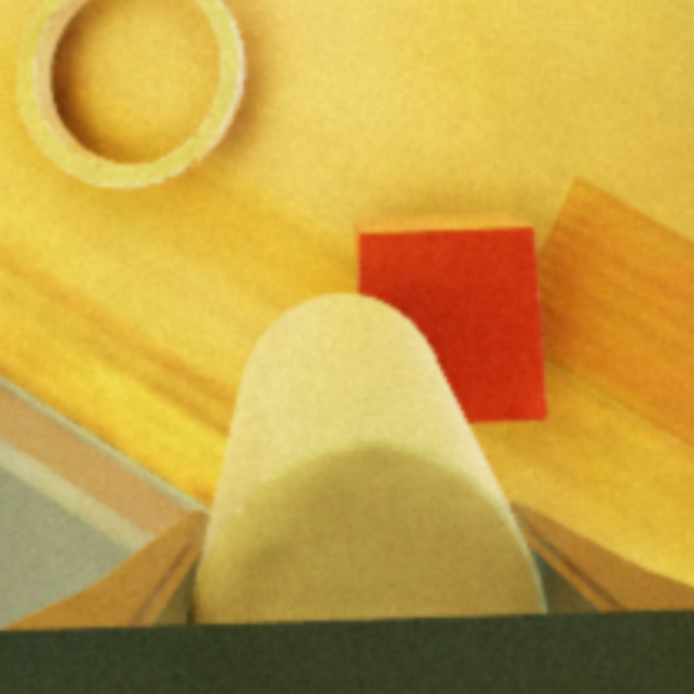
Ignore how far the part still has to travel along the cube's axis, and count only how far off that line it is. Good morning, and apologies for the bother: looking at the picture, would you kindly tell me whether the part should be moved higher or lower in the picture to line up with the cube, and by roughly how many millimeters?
Higher, by 7 mm
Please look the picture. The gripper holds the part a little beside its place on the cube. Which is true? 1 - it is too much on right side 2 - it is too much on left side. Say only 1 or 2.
2
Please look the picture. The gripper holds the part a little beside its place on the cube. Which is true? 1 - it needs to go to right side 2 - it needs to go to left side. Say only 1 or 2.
1
